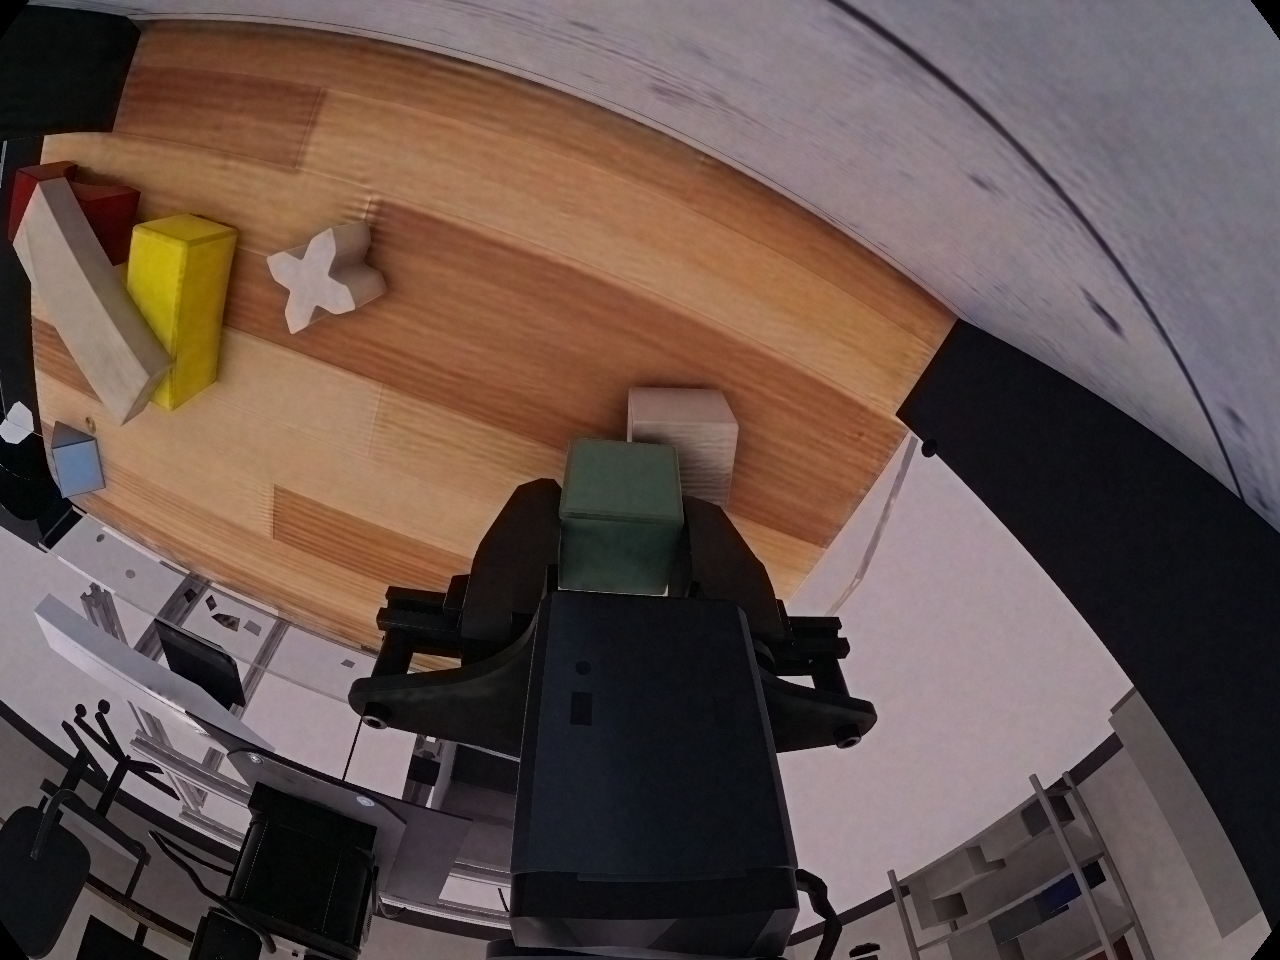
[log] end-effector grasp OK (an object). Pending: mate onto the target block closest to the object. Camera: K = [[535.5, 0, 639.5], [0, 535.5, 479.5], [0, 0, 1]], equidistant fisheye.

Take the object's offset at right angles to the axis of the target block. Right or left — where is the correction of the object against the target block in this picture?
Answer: Right
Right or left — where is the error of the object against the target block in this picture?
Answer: Left
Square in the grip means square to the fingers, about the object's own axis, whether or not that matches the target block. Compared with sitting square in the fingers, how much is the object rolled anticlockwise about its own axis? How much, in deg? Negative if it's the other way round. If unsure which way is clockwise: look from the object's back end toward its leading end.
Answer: 0.8
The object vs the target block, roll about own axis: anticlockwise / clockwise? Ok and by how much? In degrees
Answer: 3.9 deg clockwise
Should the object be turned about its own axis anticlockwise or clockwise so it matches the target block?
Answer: anticlockwise
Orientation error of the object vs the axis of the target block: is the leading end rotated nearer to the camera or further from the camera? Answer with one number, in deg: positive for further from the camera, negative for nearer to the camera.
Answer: -10.8
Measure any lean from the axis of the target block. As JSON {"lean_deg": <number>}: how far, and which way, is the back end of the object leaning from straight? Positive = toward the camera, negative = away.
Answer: {"lean_deg": -10.8}
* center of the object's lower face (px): (618, 480)
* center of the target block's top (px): (682, 470)
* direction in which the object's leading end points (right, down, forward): [-0.02, -0.67, 0.75]
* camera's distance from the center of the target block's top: 15.5 cm
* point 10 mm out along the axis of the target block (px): (686, 488)
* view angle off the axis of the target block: 30.4 deg
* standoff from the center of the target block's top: 3.1 mm
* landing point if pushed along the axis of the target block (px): (618, 475)
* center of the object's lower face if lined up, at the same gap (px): (683, 475)
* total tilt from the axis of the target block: 11.3 deg
